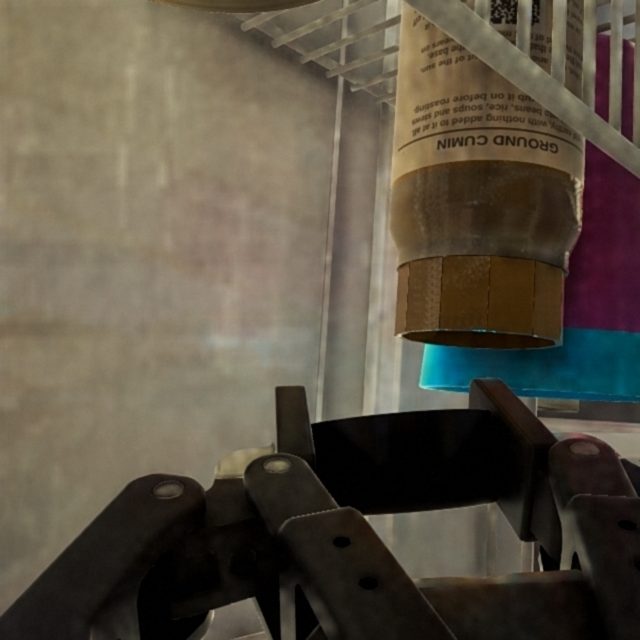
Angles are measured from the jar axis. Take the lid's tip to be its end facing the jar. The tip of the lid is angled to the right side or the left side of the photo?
It is angled to the left side.
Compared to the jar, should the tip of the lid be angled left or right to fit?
Right.
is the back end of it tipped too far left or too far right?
right
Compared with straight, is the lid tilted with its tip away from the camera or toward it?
It's tilted with its tip away from the camera.
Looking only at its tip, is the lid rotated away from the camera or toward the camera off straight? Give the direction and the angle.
Away from the camera, 4.6°
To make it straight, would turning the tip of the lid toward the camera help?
Yes
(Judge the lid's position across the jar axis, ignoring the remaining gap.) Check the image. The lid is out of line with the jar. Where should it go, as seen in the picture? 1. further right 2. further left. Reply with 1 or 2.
1
